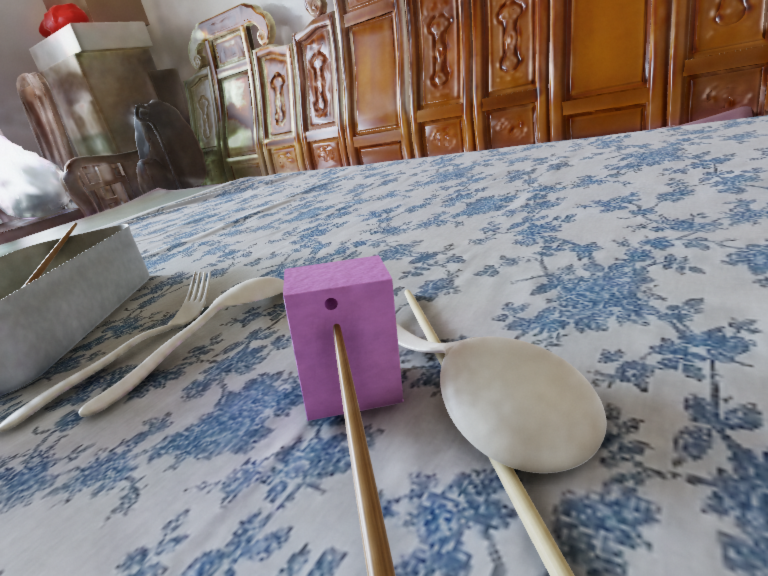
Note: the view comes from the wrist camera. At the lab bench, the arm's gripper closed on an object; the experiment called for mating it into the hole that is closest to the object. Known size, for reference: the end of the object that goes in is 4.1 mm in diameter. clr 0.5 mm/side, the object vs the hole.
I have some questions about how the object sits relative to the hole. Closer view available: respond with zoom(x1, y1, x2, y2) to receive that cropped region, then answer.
zoom(300, 270, 400, 370)
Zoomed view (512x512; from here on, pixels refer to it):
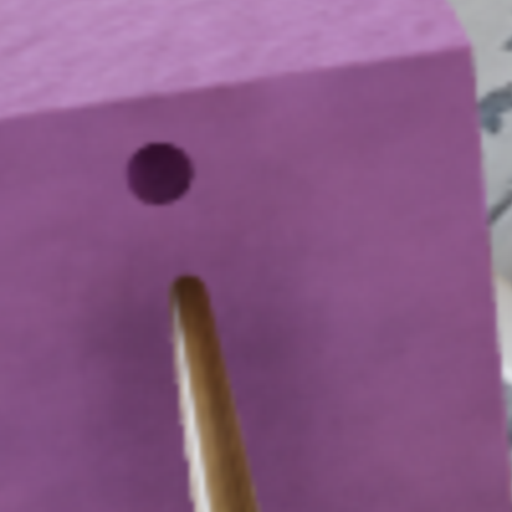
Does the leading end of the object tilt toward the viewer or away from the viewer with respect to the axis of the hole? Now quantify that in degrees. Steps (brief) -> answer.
If it were straight, the object would be seen about 26° from end-on
It's seen about 35° from end-on
Its tail end leans 35 - 26 = 9° away from the viewer, so its leading end points toward the viewer
=> toward, 9 deg
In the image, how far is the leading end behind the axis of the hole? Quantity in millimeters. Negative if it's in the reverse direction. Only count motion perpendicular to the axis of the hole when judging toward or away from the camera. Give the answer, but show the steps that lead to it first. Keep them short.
Leading end at (186, 286), hole at (159, 173)
Gap along the axis ≈ 2.9 mm
Pushed straight in, it lands at (183, 270)
Its miss has a component of 99.1 px away from the viewer
Scale that way ≈ 11.8 px/mm
Offset = 99.1 / 11.8 = 8.4 mm
=> 8.4
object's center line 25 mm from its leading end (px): (224, 496)
